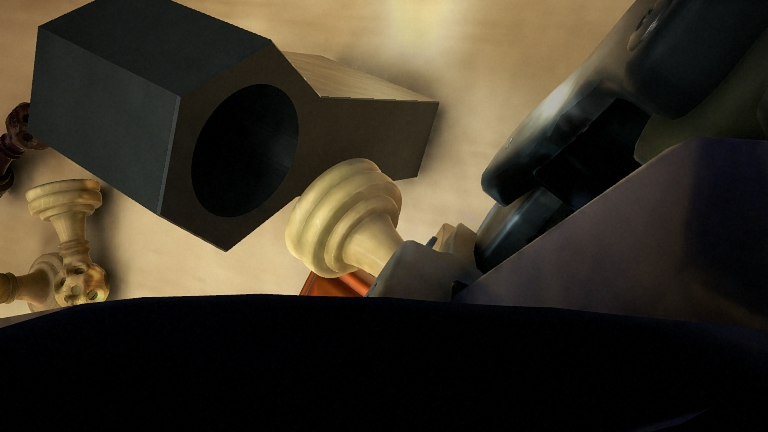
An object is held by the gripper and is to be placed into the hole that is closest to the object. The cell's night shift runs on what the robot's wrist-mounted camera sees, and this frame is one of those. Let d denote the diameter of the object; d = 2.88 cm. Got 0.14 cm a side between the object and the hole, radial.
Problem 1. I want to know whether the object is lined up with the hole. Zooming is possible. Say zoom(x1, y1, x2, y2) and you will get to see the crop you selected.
zoom(130, 0, 480, 350)
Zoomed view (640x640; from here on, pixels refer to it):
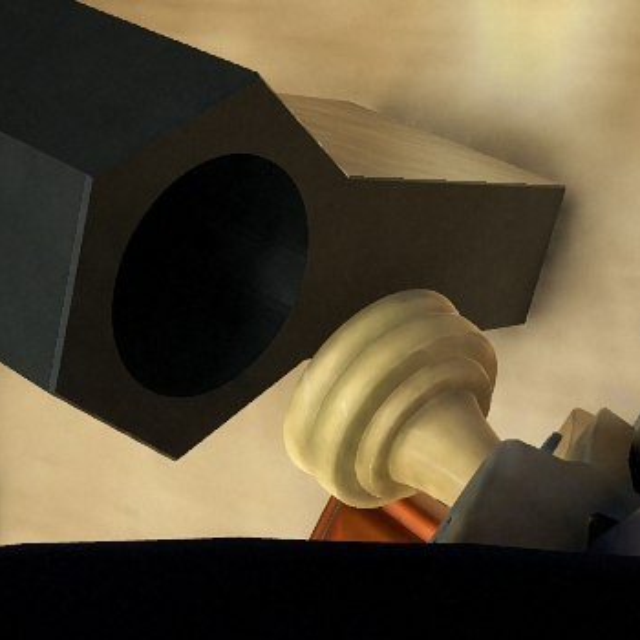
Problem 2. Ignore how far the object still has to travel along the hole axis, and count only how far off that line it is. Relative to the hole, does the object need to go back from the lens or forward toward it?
Forward toward the lens, 19 mm.
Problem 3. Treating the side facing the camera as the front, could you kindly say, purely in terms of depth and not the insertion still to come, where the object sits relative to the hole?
Behind it
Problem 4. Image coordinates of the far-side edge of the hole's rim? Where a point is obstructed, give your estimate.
(287, 316)
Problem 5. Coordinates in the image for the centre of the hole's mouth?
(217, 278)
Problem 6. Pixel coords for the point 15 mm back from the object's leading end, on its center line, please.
(449, 450)
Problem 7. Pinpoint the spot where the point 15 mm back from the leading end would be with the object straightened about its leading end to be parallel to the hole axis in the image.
(463, 430)
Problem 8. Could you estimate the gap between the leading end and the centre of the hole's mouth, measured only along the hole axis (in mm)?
15 mm
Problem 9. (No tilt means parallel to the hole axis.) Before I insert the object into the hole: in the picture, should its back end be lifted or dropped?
Lifted
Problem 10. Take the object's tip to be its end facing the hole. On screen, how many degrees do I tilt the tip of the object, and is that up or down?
12°, down
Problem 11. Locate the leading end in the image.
(372, 382)
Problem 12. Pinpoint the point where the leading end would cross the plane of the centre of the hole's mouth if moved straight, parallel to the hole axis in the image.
(291, 339)
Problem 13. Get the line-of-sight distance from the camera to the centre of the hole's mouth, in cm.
15.8 cm
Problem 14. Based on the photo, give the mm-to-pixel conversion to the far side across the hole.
5.5
